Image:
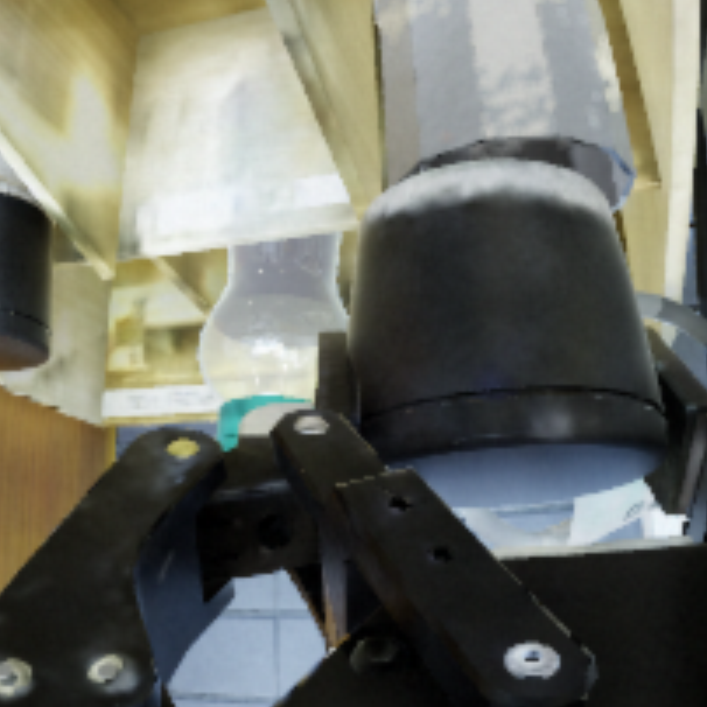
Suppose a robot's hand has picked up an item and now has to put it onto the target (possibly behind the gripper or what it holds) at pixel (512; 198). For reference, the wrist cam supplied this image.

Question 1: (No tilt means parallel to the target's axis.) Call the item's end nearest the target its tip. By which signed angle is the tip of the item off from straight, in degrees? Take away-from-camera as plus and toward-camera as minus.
+3°
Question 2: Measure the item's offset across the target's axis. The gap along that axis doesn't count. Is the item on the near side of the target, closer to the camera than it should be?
No
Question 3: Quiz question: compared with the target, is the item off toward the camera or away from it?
Away from it
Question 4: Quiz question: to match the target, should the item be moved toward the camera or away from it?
Toward it
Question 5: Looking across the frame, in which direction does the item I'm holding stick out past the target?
To the left.
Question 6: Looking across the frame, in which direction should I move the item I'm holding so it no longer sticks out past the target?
To the right.
